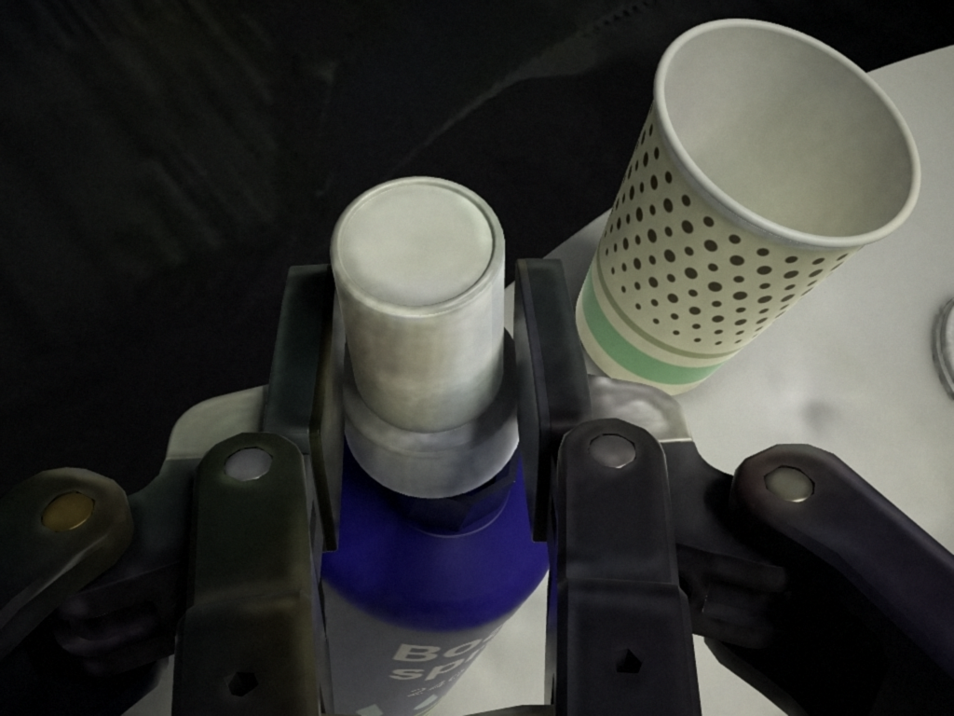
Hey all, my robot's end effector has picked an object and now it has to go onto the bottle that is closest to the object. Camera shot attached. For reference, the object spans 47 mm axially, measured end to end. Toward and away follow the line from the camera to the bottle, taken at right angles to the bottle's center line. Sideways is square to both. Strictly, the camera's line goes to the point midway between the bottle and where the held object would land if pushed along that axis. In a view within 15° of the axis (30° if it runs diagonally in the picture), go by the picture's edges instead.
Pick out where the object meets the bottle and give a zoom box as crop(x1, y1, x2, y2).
crop(170, 130, 650, 610)
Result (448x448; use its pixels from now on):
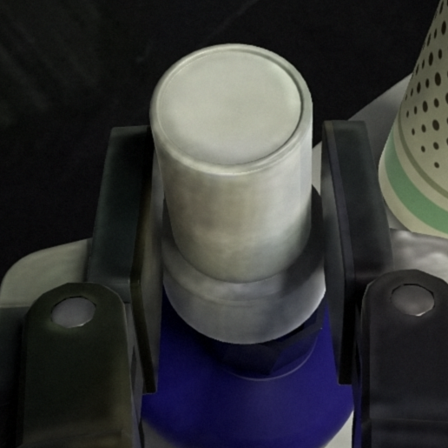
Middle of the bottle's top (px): (268, 290)
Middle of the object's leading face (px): (246, 267)
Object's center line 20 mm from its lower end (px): (241, 208)
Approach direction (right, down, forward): [-0.23, 0.52, 0.82]
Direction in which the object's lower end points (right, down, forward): [0.00, 0.51, 0.86]
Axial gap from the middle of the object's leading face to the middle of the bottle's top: 6.0 mm
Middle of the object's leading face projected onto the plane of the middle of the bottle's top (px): (239, 283)
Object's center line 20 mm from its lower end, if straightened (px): (271, 207)
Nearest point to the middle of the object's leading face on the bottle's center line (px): (276, 274)

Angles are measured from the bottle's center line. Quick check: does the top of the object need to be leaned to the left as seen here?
No.

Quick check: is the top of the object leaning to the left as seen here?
Yes.

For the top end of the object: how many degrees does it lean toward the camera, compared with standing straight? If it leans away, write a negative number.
+6°

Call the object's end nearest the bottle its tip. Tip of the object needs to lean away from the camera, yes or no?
No
